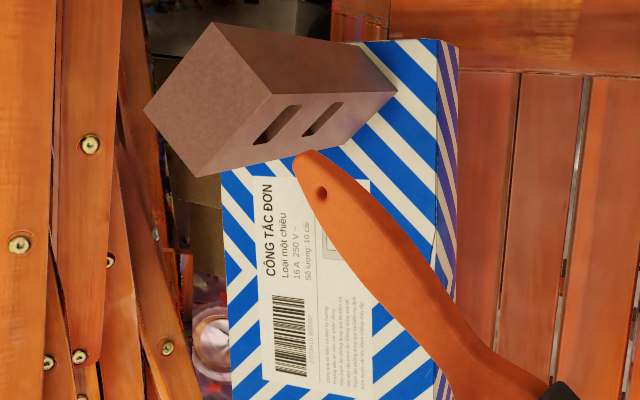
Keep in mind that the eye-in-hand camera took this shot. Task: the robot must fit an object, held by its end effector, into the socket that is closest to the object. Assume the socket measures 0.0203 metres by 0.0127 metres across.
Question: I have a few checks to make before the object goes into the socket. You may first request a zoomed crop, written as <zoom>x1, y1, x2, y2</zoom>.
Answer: <zoom>210, 20, 480, 290</zoom>
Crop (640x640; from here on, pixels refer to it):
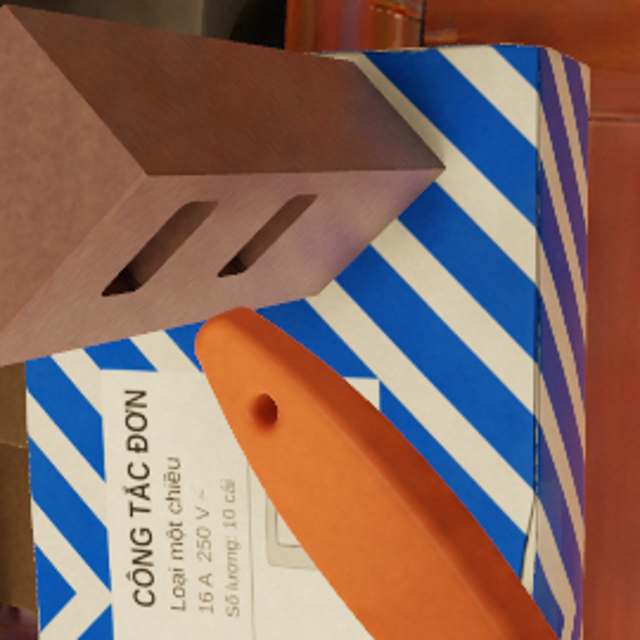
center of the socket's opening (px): [160, 248]
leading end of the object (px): [213, 319]
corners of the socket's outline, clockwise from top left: [184, 201], [224, 199], [138, 291], [95, 298]
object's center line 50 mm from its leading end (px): [434, 594]
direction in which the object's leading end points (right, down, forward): [-0.62, -0.77, 0.16]
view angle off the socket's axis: 73°
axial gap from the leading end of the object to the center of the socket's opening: 1.36 cm
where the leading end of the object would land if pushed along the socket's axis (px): [155, 248]
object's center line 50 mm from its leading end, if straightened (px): [439, 591]

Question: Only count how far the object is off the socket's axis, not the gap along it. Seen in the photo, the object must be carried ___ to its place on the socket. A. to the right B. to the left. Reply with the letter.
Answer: A

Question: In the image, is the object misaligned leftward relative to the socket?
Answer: Yes

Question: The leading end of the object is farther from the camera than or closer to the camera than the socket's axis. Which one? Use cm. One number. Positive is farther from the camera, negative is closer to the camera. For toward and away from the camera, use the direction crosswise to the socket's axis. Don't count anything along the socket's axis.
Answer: -0.16

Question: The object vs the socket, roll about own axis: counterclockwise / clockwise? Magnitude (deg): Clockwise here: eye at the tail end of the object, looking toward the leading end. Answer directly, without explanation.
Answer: counterclockwise, 17°

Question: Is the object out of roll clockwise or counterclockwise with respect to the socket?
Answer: counterclockwise

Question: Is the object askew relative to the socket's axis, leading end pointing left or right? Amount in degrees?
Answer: right, 1°

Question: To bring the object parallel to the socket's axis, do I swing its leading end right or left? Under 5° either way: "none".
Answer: none
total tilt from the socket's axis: 1°
